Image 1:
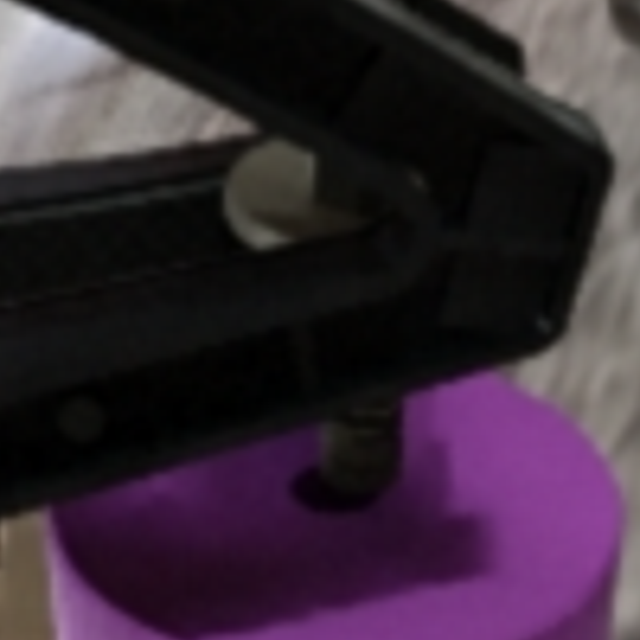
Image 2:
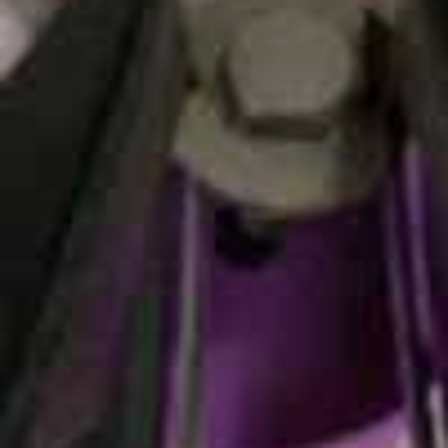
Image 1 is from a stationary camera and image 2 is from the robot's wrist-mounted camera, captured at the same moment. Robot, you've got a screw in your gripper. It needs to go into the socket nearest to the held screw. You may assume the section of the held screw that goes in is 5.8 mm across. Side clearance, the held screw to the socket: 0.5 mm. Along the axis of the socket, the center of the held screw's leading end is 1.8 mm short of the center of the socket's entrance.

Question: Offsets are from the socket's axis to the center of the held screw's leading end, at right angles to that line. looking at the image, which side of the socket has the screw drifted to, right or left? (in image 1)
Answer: right

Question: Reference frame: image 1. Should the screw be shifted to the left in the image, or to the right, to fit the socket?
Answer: It should be shifted to the left.

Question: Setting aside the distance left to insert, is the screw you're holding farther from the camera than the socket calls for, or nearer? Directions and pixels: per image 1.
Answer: Nearer

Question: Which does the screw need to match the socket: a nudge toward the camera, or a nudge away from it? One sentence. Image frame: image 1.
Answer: It needs a nudge away from the camera.
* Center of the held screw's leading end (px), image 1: (360, 479)
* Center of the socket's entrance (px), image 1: (335, 488)
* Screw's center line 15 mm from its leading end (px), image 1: (370, 291)
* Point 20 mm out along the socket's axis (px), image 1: (341, 236)
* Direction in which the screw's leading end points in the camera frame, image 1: [-0.15, 0.80, 0.59]
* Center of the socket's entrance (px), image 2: (246, 233)
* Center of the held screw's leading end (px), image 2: (267, 210)
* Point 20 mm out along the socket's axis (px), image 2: (257, 136)
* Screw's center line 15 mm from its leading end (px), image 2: (279, 134)
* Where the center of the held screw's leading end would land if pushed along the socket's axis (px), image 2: (266, 218)
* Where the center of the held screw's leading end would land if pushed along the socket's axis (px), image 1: (360, 500)
